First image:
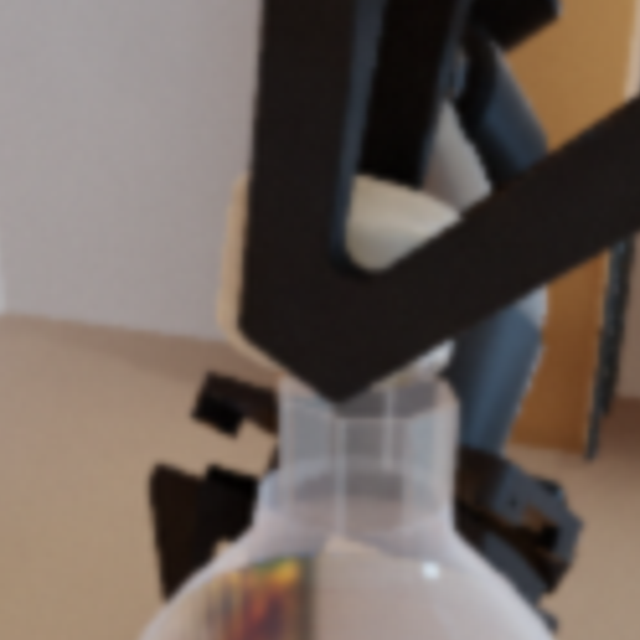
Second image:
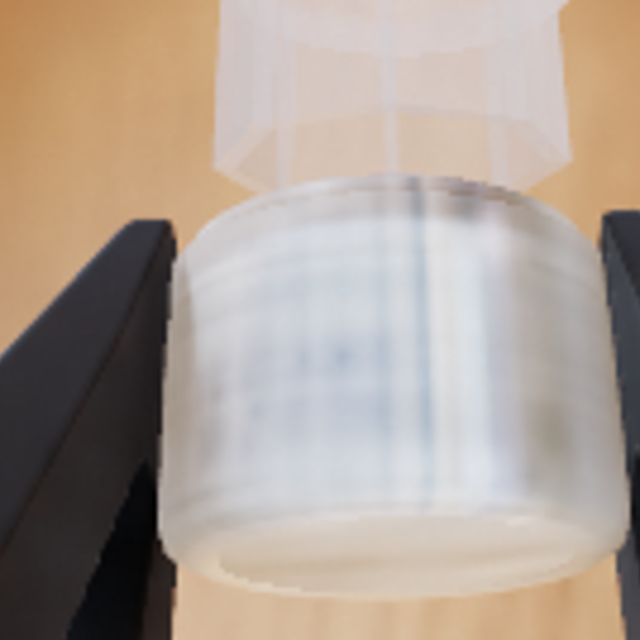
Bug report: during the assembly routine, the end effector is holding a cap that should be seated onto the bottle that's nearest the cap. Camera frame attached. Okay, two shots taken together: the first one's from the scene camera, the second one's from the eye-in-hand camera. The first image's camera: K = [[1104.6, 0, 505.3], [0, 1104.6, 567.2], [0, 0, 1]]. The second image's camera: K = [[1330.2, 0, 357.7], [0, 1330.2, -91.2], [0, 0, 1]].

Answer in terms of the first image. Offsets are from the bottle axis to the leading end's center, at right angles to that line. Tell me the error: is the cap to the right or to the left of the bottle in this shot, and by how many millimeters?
To the left, 4.4 millimeters
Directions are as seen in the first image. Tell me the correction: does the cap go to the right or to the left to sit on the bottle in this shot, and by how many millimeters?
To the right, 4.4 millimeters
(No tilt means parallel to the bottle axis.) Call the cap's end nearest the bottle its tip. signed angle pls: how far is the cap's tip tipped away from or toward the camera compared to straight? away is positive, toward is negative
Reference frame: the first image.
+3°
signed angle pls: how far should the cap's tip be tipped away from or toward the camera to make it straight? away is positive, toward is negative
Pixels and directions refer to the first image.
-3°
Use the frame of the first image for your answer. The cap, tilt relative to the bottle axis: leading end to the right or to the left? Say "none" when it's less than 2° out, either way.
left
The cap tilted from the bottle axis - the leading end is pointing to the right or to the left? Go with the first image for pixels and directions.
left
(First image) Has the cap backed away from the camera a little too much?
Yes
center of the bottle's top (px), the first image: (367, 391)
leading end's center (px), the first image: (333, 349)
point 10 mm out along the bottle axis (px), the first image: (369, 314)
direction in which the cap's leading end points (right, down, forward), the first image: [-0.22, 0.85, 0.48]
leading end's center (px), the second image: (386, 254)
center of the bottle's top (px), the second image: (390, 165)
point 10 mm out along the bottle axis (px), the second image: (393, 317)
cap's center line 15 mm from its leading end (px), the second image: (392, 483)
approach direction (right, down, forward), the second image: [-0.01, -0.87, 0.48]
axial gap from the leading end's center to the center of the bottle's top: 4.8 mm
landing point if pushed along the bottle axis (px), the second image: (385, 187)
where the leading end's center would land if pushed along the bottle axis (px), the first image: (332, 385)
